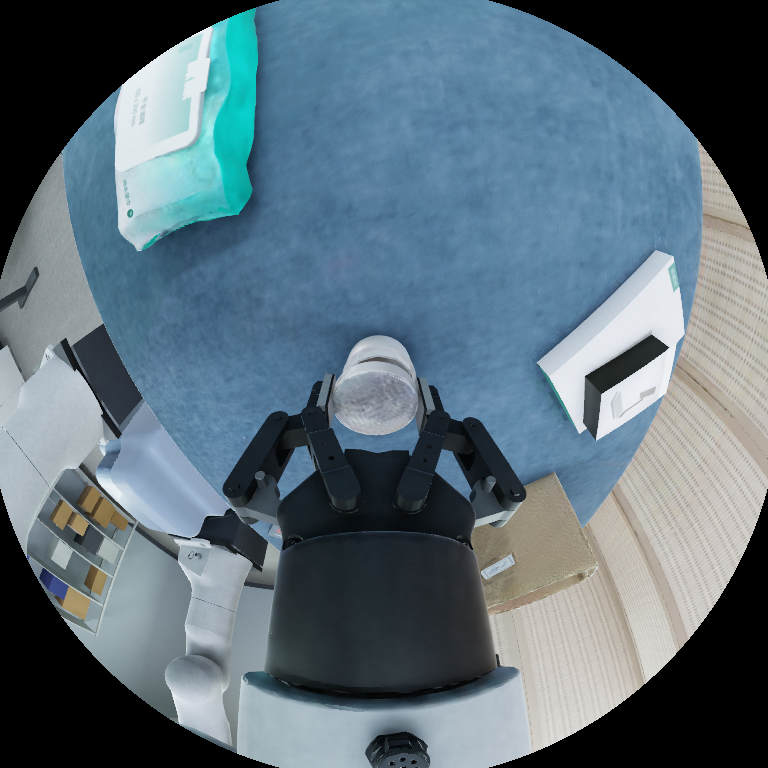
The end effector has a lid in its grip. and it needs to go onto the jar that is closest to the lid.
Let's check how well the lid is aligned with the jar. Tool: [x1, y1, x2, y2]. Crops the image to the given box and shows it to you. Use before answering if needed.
[290, 300, 460, 470]
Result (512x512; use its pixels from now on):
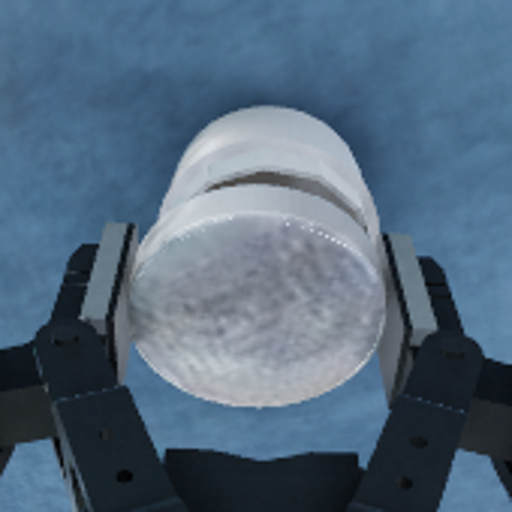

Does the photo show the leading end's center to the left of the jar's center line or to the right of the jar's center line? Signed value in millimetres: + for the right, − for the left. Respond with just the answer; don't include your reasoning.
-3

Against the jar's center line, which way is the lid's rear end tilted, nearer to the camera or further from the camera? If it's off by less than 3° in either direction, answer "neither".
Further

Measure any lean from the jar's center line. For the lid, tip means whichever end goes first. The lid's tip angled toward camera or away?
toward

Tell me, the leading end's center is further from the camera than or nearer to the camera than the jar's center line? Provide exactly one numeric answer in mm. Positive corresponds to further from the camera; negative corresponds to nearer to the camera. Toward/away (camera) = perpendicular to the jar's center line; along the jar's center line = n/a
0

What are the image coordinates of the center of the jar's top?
(268, 258)

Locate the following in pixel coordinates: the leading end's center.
(256, 287)

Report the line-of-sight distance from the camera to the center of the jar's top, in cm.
19.5 cm

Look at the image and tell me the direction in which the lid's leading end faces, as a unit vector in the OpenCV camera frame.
[-0.02, -0.62, 0.78]

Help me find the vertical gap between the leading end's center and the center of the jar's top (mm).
12

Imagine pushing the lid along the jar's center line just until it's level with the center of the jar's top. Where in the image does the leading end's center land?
(256, 257)

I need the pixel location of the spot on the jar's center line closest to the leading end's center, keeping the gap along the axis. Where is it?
(268, 288)
